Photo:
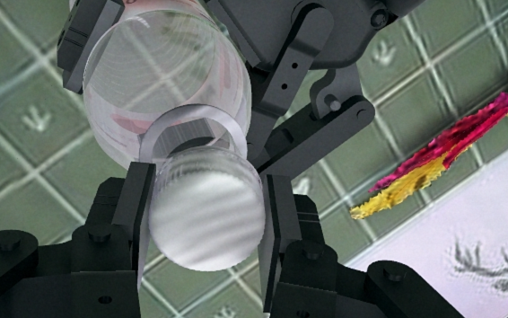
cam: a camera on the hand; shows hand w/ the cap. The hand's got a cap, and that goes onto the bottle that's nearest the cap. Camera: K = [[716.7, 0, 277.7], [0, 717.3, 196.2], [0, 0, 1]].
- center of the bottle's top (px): (194, 156)
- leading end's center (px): (208, 195)
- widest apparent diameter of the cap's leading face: 111 px
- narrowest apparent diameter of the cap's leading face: 97 px
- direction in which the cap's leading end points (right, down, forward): [-0.07, -0.48, 0.87]
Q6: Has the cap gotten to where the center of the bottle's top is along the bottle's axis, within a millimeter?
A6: no
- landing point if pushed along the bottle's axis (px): (195, 165)
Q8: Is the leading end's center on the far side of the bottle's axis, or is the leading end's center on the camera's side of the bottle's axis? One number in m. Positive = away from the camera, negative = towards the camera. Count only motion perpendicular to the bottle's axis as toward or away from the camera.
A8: +0.0029
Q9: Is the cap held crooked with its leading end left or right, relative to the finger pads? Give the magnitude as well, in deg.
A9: 0°
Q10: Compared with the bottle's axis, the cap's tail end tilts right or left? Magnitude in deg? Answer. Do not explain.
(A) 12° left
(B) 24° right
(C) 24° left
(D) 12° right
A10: A
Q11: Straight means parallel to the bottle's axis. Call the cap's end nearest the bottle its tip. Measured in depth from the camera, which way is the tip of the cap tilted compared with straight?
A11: Away from the camera
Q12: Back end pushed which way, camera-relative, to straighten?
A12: Away from the camera.
